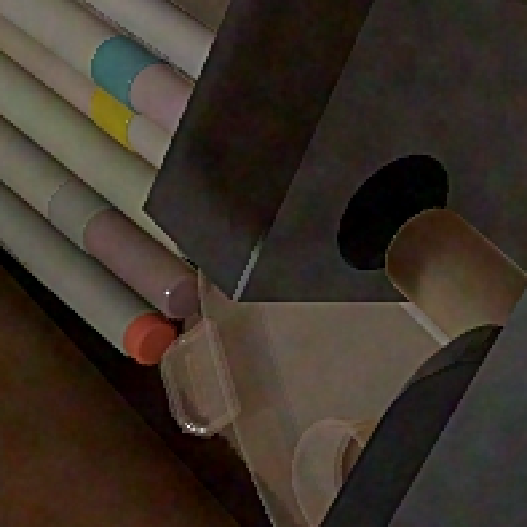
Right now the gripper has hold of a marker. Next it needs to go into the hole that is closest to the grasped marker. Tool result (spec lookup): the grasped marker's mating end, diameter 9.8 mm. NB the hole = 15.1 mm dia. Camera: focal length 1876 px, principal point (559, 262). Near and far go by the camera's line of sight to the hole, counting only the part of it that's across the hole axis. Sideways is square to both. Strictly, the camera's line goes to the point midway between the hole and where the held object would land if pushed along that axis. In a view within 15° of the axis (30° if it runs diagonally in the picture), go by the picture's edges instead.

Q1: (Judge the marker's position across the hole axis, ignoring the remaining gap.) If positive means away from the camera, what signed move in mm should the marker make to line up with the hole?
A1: +10 mm
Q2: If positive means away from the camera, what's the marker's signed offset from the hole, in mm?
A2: -10 mm
